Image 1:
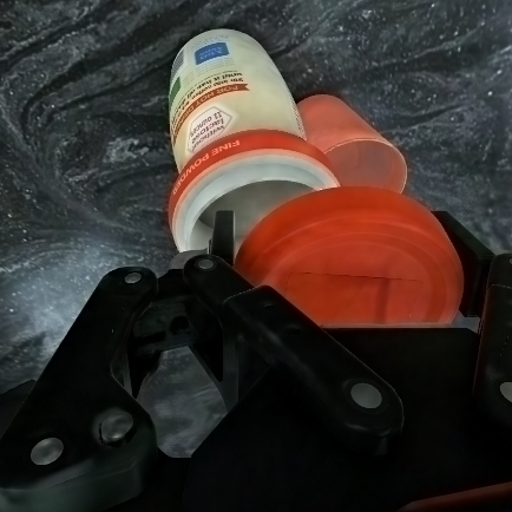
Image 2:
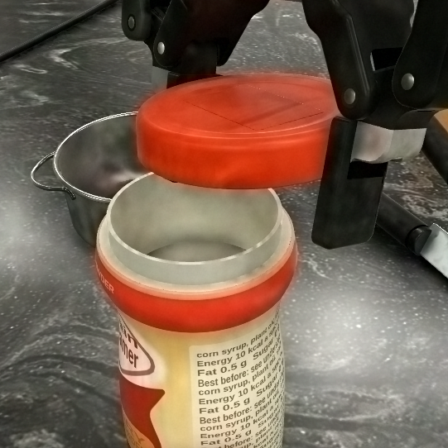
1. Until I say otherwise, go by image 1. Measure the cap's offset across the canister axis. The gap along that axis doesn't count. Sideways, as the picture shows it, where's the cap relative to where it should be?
Too far right
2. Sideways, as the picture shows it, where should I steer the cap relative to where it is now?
Further left
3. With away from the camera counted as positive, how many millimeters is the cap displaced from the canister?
-3 mm
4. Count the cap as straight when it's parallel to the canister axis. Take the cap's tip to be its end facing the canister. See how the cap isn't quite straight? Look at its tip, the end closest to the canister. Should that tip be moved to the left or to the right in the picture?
Left
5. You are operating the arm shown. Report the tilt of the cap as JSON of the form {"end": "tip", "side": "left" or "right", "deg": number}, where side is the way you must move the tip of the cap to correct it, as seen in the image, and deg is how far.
{"end": "tip", "side": "left", "deg": 7}
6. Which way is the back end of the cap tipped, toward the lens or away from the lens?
Toward the lens
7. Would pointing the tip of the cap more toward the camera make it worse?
No
